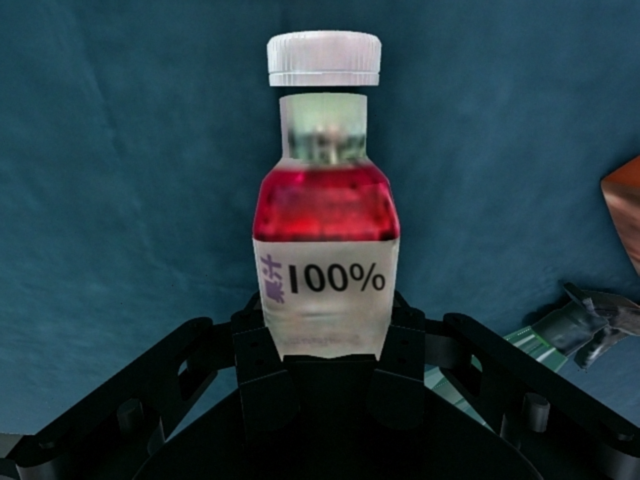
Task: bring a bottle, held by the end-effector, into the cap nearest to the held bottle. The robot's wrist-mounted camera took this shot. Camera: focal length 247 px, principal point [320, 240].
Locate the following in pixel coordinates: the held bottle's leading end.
[323, 98]
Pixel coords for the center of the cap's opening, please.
[323, 85]
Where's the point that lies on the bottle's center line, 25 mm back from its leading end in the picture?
[324, 165]
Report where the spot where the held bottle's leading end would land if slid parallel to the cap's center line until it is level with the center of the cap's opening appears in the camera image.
[323, 85]
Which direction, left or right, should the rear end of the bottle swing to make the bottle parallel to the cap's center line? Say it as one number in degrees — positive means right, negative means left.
-1
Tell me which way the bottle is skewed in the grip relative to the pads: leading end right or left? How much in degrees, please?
0 deg
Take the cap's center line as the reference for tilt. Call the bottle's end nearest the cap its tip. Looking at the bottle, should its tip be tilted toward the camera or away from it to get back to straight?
toward
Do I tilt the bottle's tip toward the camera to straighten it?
Yes.
